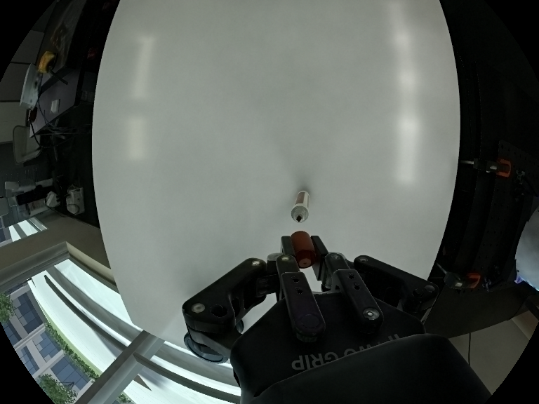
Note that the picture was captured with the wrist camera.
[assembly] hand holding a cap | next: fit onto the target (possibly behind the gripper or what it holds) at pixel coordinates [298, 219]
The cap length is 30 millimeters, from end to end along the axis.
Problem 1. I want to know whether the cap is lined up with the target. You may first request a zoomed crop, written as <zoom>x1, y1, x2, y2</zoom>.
<zoom>250, 190, 350, 290</zoom>
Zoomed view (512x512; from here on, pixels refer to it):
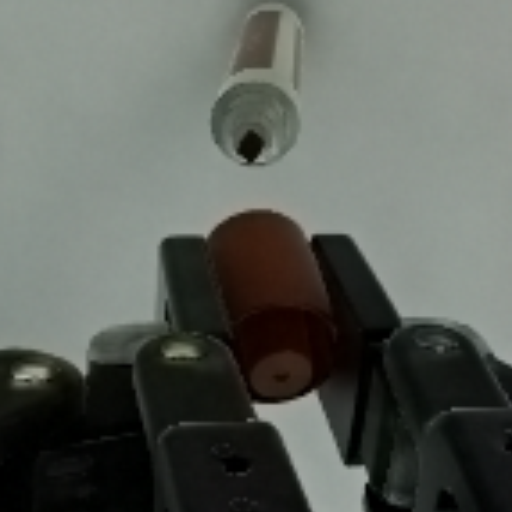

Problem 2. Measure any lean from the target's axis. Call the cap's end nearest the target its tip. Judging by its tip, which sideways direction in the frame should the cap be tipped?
Right

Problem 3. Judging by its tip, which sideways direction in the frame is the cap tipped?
Left

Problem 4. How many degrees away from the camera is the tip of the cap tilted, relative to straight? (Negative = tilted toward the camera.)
-9°

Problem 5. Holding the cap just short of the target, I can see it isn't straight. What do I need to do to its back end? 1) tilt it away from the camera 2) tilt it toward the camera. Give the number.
2

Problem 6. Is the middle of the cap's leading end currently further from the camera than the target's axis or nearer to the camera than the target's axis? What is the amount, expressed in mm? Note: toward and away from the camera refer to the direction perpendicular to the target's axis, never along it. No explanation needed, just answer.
10.3 mm further

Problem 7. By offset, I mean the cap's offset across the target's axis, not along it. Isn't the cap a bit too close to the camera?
No

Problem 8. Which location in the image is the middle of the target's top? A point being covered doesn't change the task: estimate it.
(249, 151)

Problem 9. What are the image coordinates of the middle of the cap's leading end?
(254, 255)

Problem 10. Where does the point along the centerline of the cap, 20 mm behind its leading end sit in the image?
(271, 330)

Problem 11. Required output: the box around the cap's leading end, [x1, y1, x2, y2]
[200, 208, 308, 299]

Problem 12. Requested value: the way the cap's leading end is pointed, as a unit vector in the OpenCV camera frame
[0.00, -0.41, 0.91]

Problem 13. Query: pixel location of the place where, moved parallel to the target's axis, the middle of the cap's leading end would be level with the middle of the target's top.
(261, 208)

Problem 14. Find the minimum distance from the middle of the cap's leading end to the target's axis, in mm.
11.1
